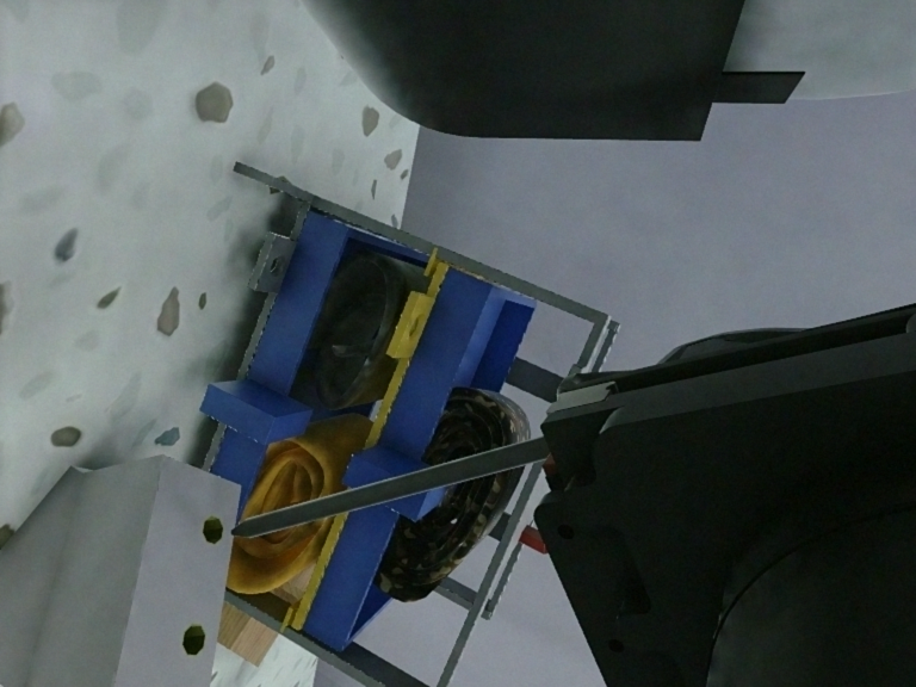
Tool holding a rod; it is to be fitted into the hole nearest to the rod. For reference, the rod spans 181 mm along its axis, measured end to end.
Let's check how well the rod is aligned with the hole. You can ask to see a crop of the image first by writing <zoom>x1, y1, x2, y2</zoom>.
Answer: <zoom>170, 450, 340, 620</zoom>
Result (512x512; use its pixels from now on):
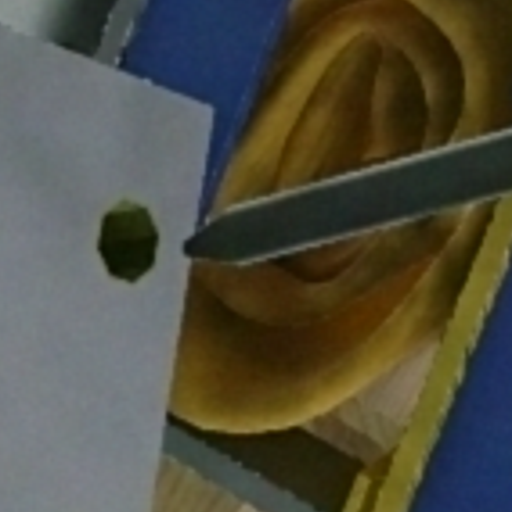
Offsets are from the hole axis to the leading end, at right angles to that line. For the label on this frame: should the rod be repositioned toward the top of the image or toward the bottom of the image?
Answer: Top
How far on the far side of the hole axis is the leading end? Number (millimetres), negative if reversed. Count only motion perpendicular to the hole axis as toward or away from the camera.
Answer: -3
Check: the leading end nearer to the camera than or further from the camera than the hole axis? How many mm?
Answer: 3 mm nearer
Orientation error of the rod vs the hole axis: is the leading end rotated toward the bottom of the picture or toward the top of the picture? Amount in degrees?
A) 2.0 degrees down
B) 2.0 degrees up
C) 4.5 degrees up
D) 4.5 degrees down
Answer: D
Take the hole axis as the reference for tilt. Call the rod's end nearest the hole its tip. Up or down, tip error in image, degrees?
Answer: Down 4.5°
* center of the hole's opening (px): (128, 241)
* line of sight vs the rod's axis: 46.0 degrees
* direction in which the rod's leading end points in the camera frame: [-0.87, 0.31, 0.38]
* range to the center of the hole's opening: 26.3 cm
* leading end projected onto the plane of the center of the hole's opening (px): (108, 261)
